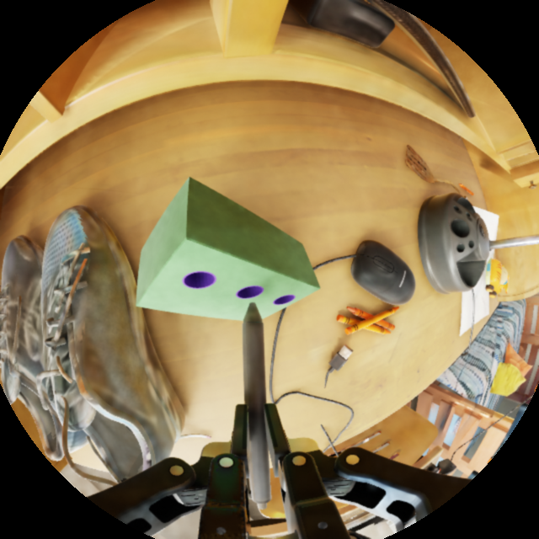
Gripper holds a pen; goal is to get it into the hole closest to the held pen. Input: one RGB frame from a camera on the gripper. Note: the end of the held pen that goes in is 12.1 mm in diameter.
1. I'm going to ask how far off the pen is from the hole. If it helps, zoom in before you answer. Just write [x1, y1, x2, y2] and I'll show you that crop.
[180, 240, 320, 380]
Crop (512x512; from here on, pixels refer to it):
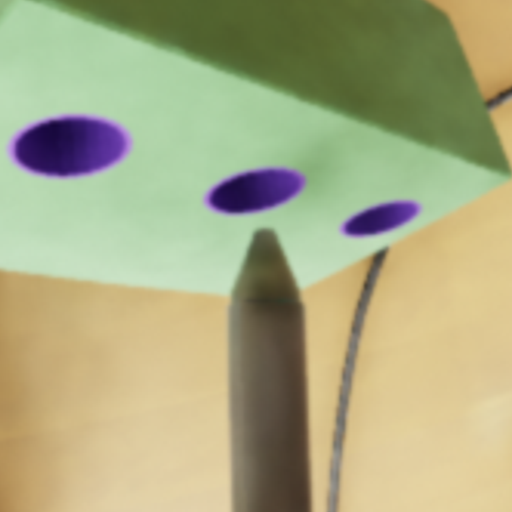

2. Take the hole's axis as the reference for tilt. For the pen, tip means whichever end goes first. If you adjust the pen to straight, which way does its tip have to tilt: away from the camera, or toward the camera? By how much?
Away from the camera, 9 degrees

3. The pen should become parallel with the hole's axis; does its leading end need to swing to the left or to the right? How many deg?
12 deg left

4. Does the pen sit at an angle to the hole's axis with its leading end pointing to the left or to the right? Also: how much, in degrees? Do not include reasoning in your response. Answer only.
12 deg right

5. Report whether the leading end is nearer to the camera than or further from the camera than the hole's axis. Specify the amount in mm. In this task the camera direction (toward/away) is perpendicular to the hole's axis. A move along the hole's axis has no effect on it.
0 mm

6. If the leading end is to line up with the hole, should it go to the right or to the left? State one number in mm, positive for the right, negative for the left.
0
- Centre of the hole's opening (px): [255, 192]
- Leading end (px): [264, 227]
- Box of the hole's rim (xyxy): [208, 169, 300, 212]
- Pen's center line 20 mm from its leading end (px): [267, 355]
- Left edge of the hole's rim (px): [209, 202]
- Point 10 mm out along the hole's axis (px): [268, 249]
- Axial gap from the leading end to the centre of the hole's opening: 6 mm
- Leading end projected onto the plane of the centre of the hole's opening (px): [256, 191]
